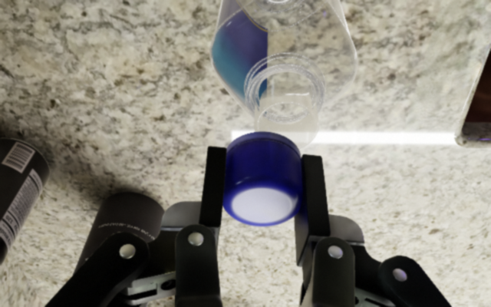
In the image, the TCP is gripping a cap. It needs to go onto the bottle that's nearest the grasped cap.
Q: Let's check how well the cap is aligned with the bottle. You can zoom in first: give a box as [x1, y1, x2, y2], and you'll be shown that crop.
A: [160, 70, 330, 240]
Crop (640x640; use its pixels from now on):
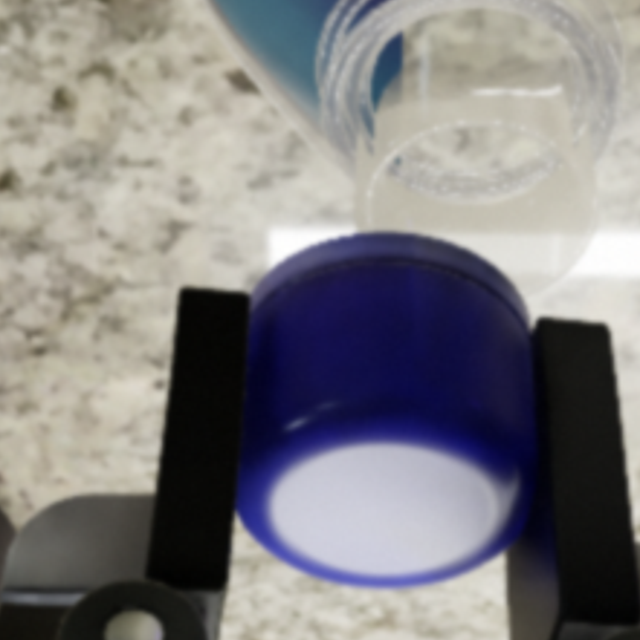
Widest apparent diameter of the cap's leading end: 293 px
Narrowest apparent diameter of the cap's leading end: 202 px
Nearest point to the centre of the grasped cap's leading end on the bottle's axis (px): (477, 252)
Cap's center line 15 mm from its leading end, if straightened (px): (382, 437)
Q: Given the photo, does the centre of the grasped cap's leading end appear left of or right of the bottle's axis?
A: Left
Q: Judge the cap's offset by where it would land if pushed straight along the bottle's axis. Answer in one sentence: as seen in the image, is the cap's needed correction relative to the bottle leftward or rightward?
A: Its needed correction is rightward.
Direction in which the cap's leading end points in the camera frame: [0.03, -0.71, 0.70]
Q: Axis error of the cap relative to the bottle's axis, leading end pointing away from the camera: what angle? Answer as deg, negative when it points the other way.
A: -5
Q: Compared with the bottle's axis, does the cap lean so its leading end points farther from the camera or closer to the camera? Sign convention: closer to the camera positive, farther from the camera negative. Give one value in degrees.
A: 5
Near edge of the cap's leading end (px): (381, 229)
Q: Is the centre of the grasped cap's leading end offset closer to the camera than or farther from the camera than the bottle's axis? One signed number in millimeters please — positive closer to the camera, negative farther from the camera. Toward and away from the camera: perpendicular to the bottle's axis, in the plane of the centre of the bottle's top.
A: -11.3
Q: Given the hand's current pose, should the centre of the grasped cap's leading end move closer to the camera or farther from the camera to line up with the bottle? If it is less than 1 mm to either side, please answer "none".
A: Closer
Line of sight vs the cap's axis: 46°
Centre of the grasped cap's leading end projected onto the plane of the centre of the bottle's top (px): (386, 298)
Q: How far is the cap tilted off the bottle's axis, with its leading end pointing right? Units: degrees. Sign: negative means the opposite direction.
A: 0
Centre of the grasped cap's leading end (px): (385, 337)
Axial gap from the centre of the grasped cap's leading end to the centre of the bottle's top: 6.4 mm
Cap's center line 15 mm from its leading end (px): (384, 445)
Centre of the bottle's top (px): (476, 214)
